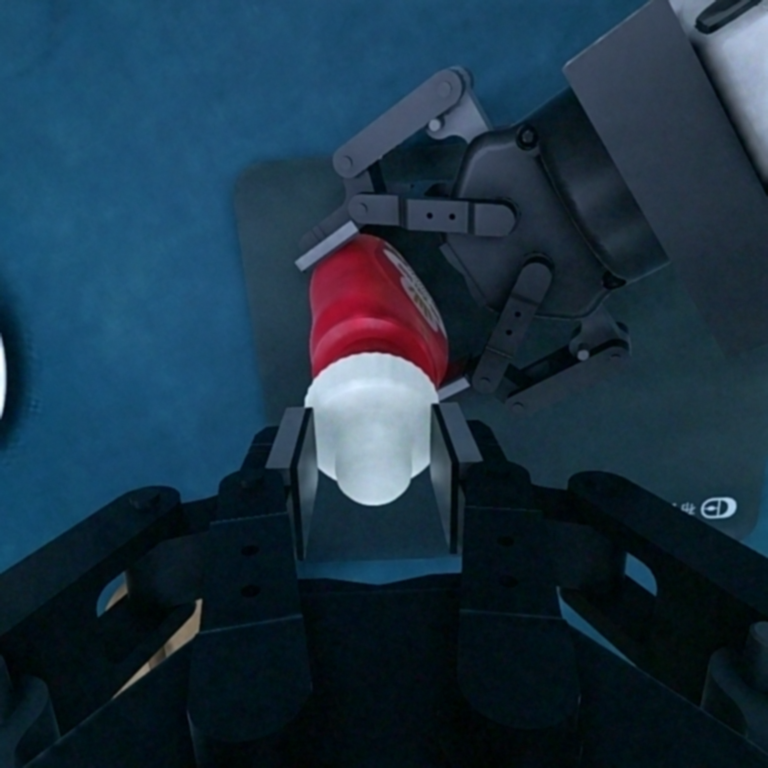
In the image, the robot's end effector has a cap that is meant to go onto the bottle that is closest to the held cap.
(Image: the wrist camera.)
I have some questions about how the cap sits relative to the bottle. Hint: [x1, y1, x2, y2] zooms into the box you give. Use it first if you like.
[290, 290, 520, 520]
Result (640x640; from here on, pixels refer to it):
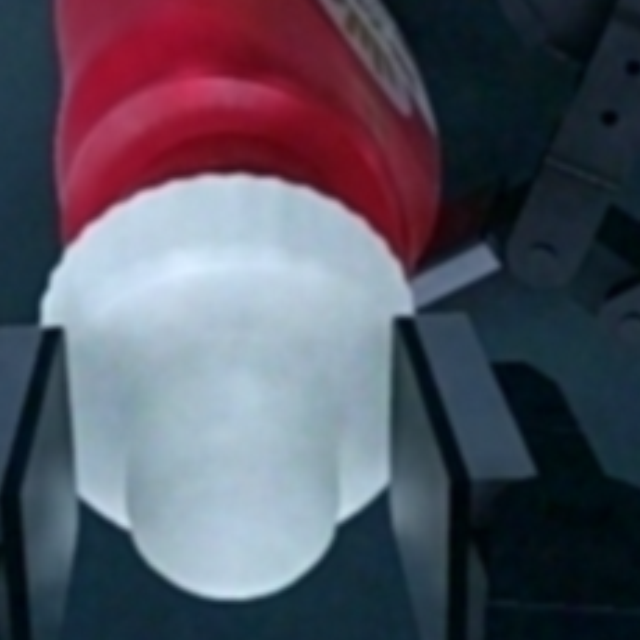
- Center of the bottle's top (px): (226, 282)
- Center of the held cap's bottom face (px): (228, 333)
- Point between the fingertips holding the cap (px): (232, 442)
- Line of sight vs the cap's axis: 36.0°
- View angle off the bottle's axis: 20.4°
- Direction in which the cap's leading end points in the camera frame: [-0.03, -0.55, 0.83]
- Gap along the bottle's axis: 22 mm
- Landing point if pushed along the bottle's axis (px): (237, 262)
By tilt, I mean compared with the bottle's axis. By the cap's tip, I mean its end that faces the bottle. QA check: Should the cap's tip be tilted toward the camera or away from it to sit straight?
The tip should be tilted 13.6° away from the camera.
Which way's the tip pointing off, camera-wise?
Toward the camera.
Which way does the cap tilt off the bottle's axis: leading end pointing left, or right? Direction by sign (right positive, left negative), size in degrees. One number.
-5.2
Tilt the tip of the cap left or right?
Right
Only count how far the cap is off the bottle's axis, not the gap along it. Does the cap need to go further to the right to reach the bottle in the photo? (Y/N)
N
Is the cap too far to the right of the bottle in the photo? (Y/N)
Y
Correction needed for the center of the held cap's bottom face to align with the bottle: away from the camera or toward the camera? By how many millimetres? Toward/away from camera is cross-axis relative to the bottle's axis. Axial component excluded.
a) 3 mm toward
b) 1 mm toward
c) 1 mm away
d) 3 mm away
d
